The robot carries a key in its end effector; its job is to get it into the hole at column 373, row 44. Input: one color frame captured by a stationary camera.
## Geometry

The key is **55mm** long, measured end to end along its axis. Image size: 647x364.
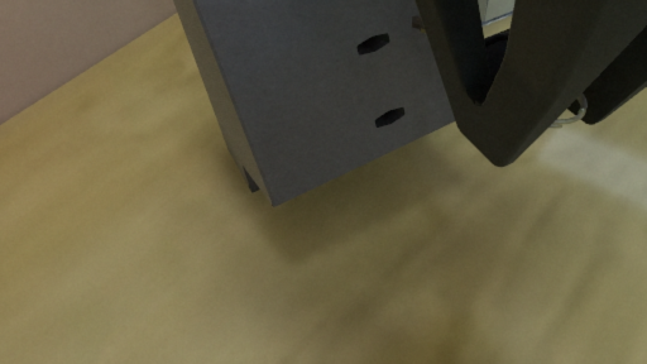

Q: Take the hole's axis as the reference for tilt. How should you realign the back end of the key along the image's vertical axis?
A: Tilt it up

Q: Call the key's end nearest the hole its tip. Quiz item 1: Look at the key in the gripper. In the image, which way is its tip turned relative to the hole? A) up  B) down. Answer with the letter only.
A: A

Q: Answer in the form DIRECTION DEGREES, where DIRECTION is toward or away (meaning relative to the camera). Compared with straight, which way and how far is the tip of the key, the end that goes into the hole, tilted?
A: toward 7

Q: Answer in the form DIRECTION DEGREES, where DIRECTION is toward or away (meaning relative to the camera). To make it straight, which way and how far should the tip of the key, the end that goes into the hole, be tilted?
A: away 7

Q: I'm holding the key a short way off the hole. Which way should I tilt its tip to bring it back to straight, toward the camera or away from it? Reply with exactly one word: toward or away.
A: away

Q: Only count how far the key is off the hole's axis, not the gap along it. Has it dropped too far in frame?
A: No

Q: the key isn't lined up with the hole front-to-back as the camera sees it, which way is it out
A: back, away from the camera

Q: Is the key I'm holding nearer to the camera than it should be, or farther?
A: It's farther than it should be.
